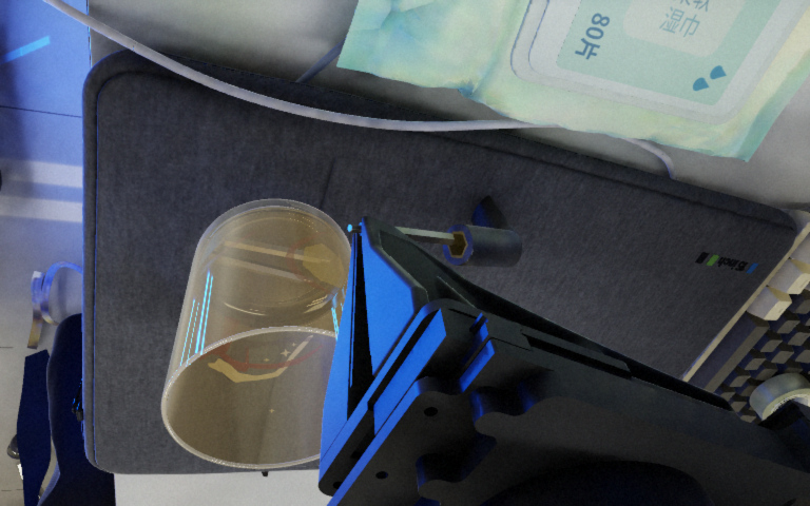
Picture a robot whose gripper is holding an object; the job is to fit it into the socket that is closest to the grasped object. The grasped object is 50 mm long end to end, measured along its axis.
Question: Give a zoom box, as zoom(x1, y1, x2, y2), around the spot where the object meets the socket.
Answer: zoom(390, 190, 500, 300)
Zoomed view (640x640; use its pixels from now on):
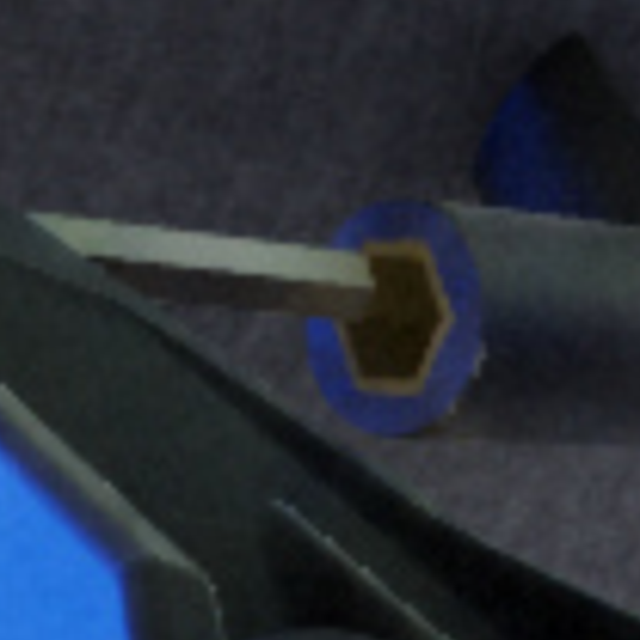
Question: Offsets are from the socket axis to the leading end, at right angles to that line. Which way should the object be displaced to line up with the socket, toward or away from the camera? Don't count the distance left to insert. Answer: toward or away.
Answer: toward
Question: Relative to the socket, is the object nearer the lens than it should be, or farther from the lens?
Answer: Farther
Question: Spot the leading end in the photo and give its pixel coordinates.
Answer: (348, 287)
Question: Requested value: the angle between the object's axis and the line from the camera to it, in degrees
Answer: 44
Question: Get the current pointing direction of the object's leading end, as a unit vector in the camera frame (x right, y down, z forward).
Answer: [0.76, 0.06, 0.65]
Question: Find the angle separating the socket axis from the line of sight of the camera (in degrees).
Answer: 43
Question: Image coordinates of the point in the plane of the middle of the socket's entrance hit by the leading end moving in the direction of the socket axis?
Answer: (378, 290)
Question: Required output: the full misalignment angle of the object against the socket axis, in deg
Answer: 1
